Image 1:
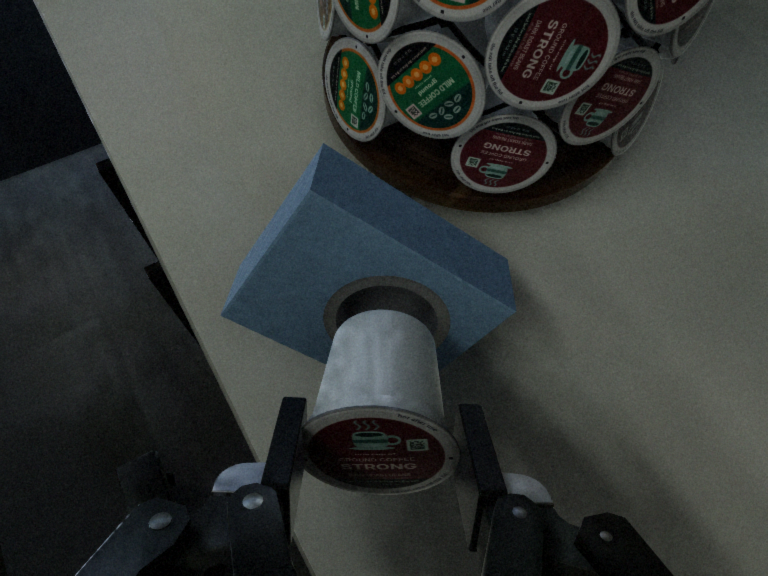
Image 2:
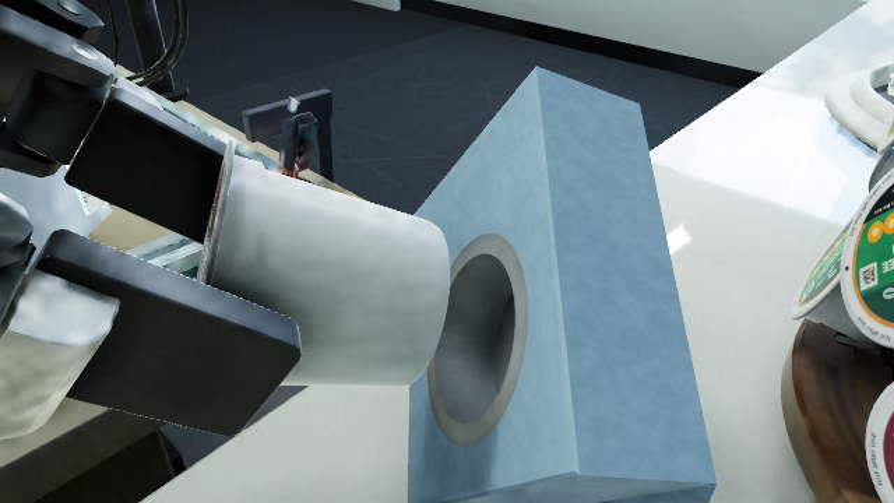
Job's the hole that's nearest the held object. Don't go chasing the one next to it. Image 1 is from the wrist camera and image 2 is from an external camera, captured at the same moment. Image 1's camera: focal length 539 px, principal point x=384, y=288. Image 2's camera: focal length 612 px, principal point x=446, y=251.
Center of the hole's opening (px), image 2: x=470, y=336
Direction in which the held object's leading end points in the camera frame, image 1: [0.06, -0.69, 0.72]
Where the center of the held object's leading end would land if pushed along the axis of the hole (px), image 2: x=480, y=314
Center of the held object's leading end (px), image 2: x=417, y=303
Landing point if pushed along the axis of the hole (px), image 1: x=386, y=311
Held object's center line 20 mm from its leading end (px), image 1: x=380, y=388
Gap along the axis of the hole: 15.7 mm
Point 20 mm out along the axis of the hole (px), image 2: x=389, y=324
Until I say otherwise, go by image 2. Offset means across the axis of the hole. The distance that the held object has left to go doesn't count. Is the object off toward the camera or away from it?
toward
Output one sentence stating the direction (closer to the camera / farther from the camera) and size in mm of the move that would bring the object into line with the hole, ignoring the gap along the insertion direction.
Move it 3.5 mm farther from the camera.
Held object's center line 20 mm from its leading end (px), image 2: x=327, y=288
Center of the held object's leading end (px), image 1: x=384, y=342
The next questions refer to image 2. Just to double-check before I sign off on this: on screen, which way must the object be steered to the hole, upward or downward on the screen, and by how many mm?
Downward, 5.4 mm
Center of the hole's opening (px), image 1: x=386, y=323
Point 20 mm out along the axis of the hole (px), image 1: x=383, y=363
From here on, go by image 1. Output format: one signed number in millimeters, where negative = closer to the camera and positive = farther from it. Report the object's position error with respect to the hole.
-6.5
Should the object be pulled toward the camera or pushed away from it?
pushed
